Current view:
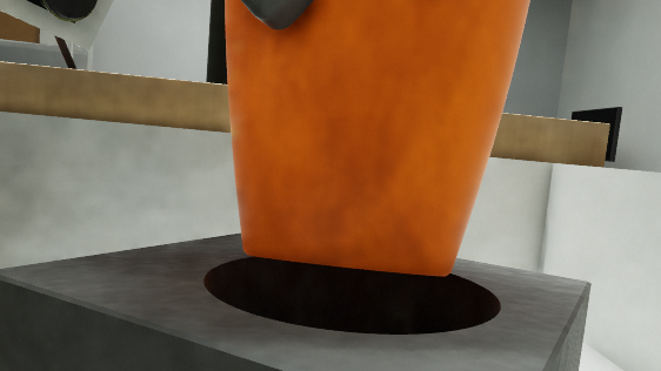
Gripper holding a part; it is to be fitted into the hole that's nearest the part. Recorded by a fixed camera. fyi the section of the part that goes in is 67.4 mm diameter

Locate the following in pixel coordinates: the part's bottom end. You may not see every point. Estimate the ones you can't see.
x=347, y=265
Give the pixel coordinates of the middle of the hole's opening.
x=353, y=283
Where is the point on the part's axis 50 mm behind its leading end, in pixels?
x=368, y=68
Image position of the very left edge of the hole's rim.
x=209, y=270
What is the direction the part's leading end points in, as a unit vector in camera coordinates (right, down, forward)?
[-0.10, 0.99, -0.08]
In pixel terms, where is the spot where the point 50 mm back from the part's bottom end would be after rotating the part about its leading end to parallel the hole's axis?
x=365, y=58
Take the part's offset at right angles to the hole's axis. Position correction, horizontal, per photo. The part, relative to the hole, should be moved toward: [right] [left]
Right
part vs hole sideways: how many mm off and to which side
2.0 mm, left
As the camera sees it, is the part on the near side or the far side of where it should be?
the near side
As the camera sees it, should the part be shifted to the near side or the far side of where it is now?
the far side
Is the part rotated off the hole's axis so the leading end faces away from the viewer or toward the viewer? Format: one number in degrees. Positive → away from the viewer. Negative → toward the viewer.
-11.3
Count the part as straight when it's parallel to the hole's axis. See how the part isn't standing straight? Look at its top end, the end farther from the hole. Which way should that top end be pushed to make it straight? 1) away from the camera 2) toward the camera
2
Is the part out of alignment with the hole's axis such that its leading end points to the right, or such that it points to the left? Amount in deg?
left, 0.8°
